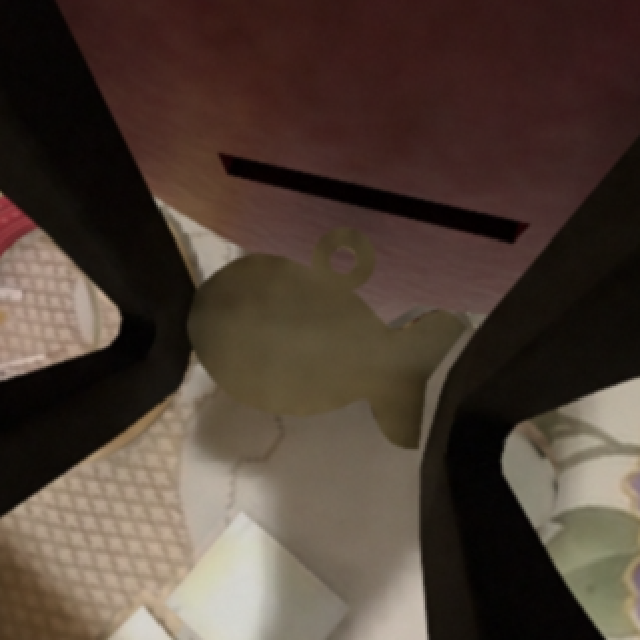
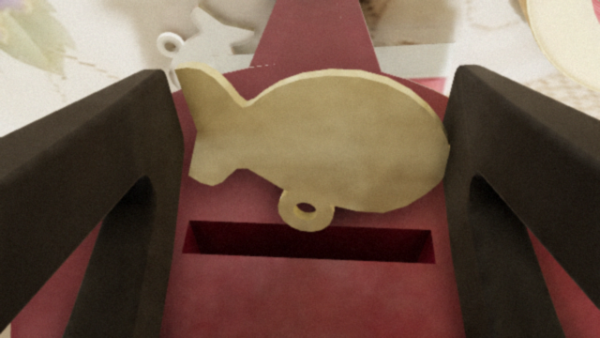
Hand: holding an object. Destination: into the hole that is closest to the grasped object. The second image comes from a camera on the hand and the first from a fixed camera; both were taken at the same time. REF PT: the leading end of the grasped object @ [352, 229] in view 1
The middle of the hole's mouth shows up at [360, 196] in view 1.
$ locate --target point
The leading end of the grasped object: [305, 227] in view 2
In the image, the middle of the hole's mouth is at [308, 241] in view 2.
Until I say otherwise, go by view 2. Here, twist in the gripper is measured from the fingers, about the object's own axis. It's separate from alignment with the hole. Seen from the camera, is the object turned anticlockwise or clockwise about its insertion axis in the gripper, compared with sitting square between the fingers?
Clockwise

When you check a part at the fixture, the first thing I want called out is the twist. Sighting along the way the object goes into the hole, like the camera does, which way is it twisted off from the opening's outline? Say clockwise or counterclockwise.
clockwise

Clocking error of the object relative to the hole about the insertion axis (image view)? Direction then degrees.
CW 9 deg

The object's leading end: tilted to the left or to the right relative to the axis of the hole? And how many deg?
0°

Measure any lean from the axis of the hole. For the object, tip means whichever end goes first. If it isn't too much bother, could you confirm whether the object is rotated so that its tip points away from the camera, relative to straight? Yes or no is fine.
No

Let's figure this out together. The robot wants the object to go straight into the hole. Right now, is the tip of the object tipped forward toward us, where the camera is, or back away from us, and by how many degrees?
Forward toward us, 14 degrees.

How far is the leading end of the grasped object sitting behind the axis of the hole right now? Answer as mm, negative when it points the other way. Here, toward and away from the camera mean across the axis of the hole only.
-0.3
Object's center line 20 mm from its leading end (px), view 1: [312, 357]
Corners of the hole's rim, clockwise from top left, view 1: [216, 151], [531, 224], [512, 244], [227, 174]
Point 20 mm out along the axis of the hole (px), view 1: [317, 321]
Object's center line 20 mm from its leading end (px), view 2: [308, 131]
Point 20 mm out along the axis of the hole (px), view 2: [310, 175]
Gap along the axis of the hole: 5.4 mm
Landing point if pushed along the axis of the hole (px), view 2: [305, 242]
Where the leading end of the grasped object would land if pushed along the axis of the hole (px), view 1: [364, 196]
